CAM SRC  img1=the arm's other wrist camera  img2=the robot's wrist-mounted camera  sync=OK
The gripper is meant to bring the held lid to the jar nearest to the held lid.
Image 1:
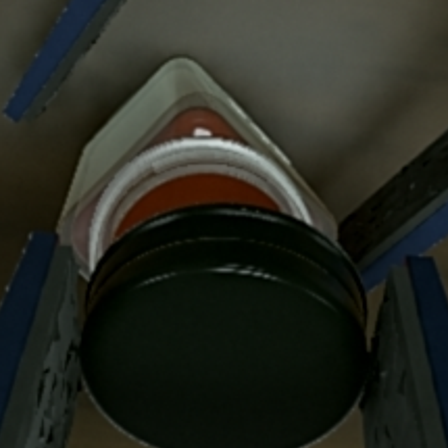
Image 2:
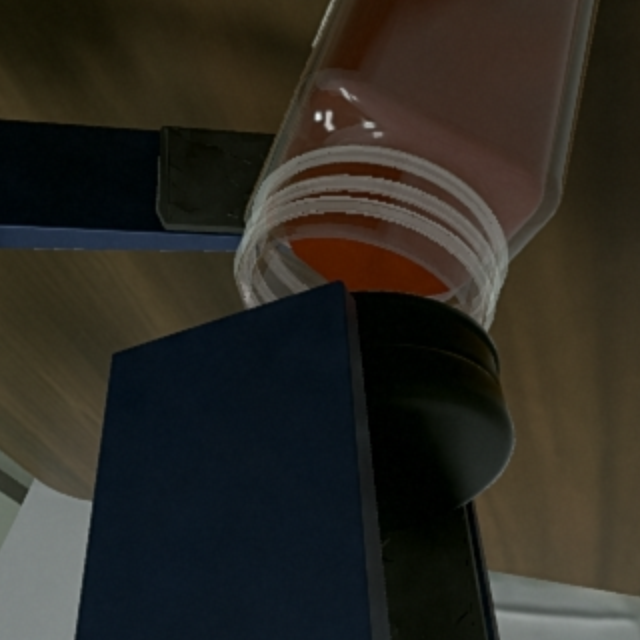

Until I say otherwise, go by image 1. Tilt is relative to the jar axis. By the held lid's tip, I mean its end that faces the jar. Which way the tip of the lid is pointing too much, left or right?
It points too much to the right.
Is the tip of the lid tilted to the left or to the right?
The tip is tilted to the right.
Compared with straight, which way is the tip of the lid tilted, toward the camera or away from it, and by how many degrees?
Toward the camera, 21°
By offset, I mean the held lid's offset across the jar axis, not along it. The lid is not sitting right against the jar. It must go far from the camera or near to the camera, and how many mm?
Near to the camera, by 3 mm.
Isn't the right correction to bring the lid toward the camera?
Yes
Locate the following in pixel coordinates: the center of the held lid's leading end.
(224, 315)
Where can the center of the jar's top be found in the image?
(204, 270)
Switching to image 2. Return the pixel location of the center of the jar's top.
(353, 317)
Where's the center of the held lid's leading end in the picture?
(337, 394)
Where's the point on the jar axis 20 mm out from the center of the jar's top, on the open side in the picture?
(315, 439)
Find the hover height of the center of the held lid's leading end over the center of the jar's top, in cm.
1.4 cm
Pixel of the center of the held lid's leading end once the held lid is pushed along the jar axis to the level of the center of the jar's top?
(365, 307)
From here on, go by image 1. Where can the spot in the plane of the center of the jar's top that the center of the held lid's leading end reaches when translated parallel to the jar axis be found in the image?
(216, 284)
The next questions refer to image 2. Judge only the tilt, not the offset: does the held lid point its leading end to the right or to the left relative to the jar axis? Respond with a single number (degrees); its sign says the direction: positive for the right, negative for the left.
-22
